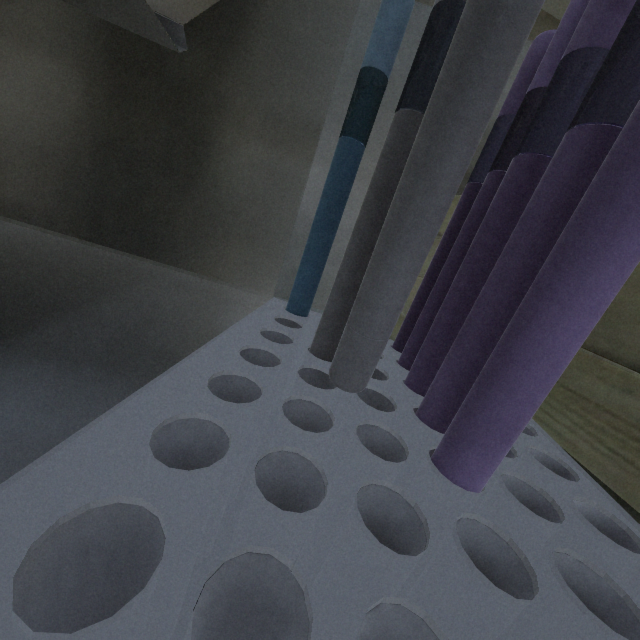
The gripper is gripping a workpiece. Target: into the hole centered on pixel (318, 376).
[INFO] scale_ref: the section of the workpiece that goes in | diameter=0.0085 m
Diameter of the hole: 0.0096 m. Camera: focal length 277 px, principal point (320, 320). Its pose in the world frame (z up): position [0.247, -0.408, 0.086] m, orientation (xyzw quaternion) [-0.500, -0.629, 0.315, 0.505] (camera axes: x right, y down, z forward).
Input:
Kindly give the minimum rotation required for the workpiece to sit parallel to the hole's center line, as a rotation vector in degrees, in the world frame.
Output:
[-2, -7, 0]
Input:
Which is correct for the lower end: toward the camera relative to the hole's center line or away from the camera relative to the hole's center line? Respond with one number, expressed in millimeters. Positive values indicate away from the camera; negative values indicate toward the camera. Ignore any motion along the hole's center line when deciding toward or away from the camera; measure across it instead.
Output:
-2.0
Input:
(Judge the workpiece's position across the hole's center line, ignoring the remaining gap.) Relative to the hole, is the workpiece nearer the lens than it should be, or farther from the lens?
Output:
Nearer
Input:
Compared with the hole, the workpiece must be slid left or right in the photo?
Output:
Left
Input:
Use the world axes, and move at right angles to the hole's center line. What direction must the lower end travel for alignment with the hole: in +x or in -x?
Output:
-x
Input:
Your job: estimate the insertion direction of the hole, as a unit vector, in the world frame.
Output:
[0.00, 0.00, -1.00]
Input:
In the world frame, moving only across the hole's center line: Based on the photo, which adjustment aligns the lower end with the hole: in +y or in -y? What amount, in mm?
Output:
-y, 5.4 mm
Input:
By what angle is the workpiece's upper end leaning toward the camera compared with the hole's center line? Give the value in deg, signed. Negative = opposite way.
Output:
8
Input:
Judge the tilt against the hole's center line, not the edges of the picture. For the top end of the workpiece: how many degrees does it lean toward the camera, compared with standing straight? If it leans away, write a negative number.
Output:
+8°
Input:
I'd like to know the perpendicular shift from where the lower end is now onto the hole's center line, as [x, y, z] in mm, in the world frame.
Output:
[-3.4, -5.4, 0.0]
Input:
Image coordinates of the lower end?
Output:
(346, 381)
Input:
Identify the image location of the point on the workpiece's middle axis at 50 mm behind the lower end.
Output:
(464, 98)
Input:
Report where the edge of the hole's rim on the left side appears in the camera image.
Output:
(298, 367)
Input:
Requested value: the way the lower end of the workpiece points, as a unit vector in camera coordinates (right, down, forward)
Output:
[-0.28, 0.87, 0.41]
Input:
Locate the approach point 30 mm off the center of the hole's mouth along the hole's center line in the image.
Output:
(368, 244)
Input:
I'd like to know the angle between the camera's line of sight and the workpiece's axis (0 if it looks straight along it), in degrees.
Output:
56°
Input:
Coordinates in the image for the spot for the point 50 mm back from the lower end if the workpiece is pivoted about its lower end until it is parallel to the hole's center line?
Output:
(455, 118)
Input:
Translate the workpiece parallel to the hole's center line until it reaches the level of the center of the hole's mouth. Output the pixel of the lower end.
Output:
(342, 391)
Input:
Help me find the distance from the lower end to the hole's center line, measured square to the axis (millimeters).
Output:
6.4 mm
